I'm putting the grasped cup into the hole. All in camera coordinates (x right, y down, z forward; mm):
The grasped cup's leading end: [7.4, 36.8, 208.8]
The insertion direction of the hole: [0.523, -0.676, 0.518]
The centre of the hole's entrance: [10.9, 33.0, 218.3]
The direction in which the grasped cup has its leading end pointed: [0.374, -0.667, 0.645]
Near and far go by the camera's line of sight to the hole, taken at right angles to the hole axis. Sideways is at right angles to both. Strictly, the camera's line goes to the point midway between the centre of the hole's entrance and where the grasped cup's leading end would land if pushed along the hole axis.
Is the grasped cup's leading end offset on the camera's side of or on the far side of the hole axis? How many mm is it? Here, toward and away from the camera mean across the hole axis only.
camera's side, 5.5 mm
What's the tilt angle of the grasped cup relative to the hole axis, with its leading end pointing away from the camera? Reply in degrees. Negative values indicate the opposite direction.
8
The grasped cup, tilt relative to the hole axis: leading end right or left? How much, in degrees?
left, 8°
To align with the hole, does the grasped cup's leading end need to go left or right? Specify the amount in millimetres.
left, 0.4 mm
